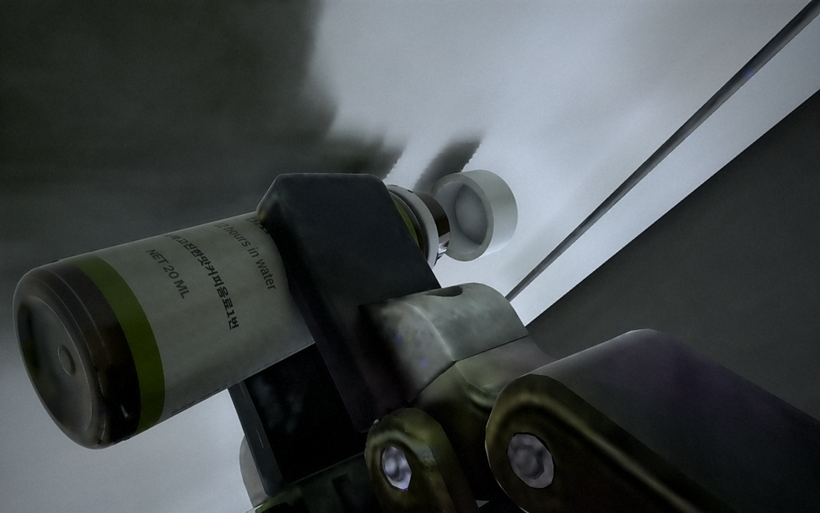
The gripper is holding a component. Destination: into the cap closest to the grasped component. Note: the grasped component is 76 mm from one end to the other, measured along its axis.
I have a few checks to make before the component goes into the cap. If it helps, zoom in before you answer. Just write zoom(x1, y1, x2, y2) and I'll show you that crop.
zoom(130, 20, 580, 470)
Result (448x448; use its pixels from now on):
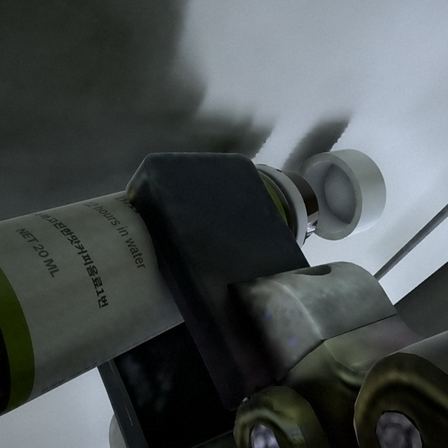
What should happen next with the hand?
Tilt the component's tail end 3° up in the image and 8° farther from the camera, pivoting on its leading end. Shift the component 3 mm farther from the camera. Then guide it straight in.
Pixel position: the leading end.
(288, 206)
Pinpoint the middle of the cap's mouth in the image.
(326, 197)
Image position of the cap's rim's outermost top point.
(317, 161)
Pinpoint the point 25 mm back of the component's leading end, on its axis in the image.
(211, 235)
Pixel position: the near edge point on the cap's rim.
(354, 190)
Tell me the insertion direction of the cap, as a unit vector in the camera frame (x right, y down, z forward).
[0.71, -0.22, 0.67]
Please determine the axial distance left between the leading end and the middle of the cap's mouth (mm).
16
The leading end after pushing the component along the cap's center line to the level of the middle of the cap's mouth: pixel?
(335, 193)
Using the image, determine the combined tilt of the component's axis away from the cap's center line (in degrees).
9
